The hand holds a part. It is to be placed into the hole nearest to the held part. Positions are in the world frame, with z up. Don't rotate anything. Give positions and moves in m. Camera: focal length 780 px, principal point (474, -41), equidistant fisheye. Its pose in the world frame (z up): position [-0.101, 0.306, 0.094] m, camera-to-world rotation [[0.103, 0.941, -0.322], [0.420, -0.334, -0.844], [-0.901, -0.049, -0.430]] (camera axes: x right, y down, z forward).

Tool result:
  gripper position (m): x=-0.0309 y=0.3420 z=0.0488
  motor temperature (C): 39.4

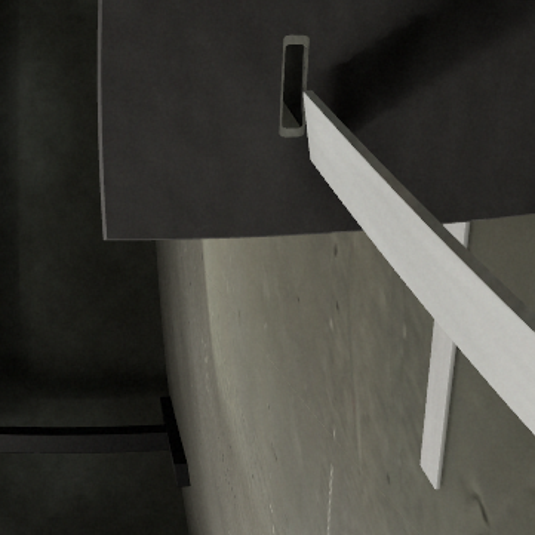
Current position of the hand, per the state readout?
x=-0.0309 y=0.3420 z=0.0488
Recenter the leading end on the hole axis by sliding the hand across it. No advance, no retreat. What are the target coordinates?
x=-0.0372 y=0.3452 z=0.0521
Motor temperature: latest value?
39.4 C
